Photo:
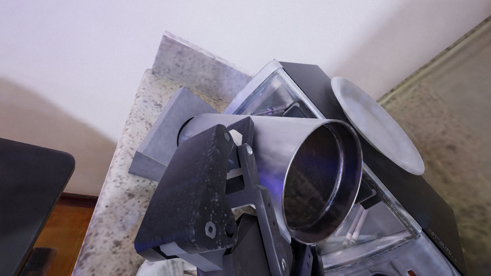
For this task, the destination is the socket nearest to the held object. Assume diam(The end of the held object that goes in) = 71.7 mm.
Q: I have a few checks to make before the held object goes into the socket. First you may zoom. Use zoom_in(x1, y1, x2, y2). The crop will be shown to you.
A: zoom_in(100, 0, 360, 260)
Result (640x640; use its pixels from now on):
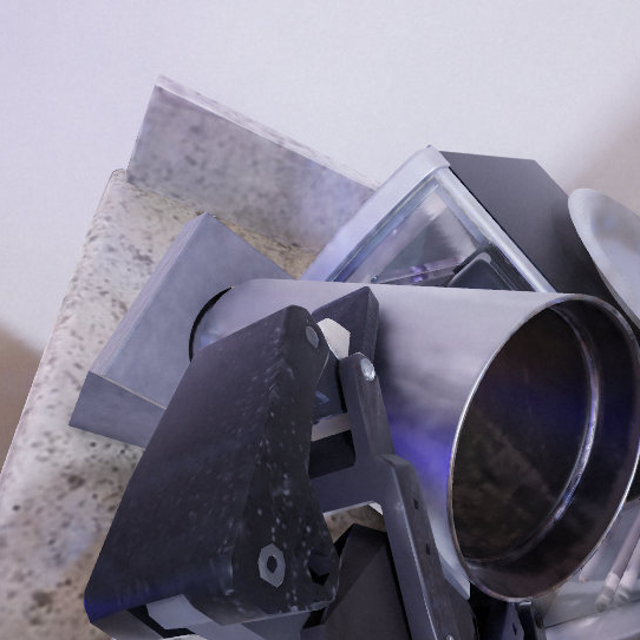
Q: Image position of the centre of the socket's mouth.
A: (252,348)
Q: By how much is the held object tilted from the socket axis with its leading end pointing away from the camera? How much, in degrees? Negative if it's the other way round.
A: +2
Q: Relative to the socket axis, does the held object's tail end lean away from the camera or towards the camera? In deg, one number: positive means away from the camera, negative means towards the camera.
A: -2
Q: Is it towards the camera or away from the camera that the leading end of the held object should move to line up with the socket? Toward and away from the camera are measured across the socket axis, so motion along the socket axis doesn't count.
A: towards
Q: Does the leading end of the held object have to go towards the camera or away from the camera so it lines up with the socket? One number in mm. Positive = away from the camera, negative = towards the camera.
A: -1.5
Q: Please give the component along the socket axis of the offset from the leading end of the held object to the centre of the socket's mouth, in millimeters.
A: 10.9 mm
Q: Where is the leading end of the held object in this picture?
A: (263,342)
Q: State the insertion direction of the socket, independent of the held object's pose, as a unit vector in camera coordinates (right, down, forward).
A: [-0.60, -0.01, 0.80]
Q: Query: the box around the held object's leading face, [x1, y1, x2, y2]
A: [200, 278, 318, 403]
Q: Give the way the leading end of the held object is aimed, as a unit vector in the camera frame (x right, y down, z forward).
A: [-0.55, -0.14, 0.82]
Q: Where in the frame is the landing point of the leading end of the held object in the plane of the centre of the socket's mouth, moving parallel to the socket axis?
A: (255,341)
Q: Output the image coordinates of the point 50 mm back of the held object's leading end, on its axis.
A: (305,357)
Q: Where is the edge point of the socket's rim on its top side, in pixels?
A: (254,284)
